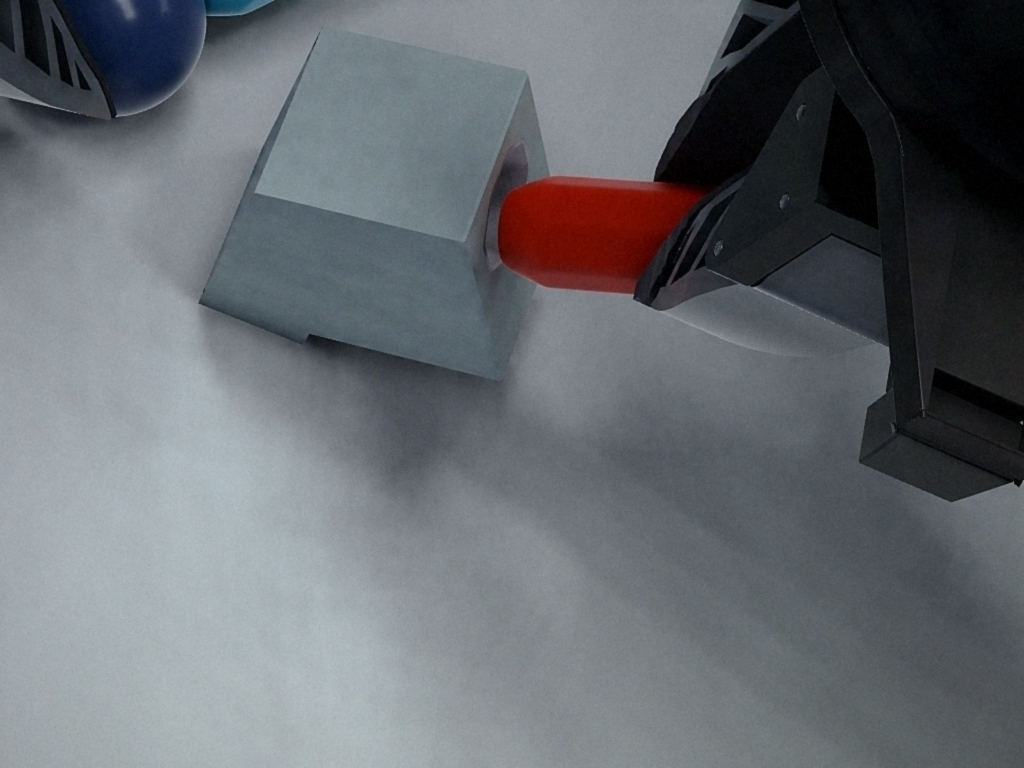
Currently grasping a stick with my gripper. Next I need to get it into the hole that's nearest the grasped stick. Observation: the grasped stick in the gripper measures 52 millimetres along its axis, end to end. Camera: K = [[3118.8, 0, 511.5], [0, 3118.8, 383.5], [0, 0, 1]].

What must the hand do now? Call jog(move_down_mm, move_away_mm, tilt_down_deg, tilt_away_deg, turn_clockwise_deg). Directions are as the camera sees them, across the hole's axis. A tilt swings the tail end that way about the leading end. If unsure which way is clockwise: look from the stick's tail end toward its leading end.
jog(-3.9, 2.3, 9, 2, 0)
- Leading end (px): (508, 228)
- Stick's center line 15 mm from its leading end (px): (593, 234)
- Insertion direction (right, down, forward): [-0.94, -0.23, 0.24]
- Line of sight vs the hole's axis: 75.2°
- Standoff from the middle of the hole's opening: 1.7 mm
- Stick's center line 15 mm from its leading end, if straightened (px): (591, 248)
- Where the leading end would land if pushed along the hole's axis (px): (498, 226)
